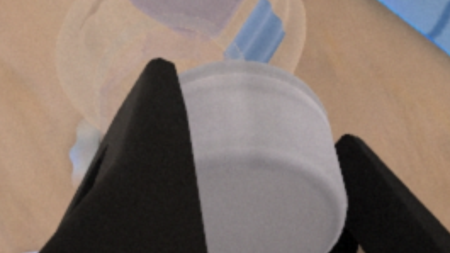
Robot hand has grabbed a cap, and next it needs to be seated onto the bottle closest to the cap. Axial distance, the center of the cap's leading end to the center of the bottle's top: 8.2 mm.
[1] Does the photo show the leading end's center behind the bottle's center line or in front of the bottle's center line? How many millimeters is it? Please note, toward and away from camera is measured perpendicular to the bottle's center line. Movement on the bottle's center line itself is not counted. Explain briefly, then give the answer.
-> Leading end at (232, 127), bottle at (170, 118)
Gap along the axis ≈ 8.2 mm
Pushed straight on, it lands at (231, 110)
Its miss has a component of 9.3 px toward the viewer
Scale that way ≈ 5.17 px/mm
Offset = 9.3 / 5.17 = 1.8 mm
=> 1.8 mm in front
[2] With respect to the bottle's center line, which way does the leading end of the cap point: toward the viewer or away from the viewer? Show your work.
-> If it were straight, the cap would be seen about 21° from end-on
It's seen about 44° from end-on
Its back end leans 44 - 21 = 23° away from the viewer, so its leading end points toward the viewer
=> Toward
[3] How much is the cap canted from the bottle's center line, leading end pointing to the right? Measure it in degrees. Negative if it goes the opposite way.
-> -1
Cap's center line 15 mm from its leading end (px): (236, 195)
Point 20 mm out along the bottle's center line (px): (162, 164)
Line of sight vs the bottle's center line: 20°
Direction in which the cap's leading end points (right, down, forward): [-0.08, -0.58, 0.81]
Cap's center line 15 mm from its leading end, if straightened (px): (236, 163)
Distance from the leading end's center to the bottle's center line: 11.2 mm
